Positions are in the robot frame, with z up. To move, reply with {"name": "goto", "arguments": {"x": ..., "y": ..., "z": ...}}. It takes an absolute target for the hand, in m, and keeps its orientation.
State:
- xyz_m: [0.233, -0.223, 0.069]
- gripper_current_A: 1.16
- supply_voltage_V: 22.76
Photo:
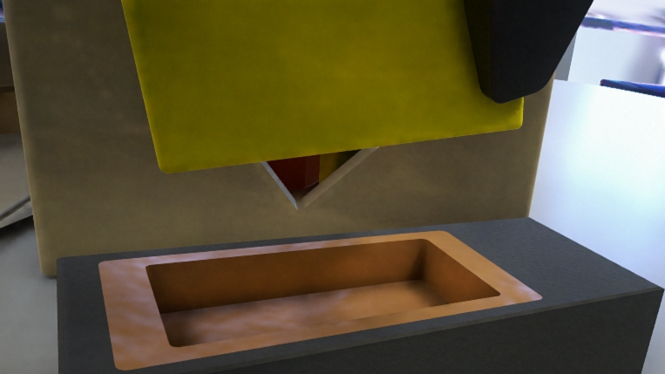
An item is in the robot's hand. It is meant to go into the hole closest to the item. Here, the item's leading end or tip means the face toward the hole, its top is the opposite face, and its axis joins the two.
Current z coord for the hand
0.069

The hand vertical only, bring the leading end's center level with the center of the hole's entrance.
{"name": "goto", "arguments": {"x": 0.233, "y": -0.223, "z": 0.038}}
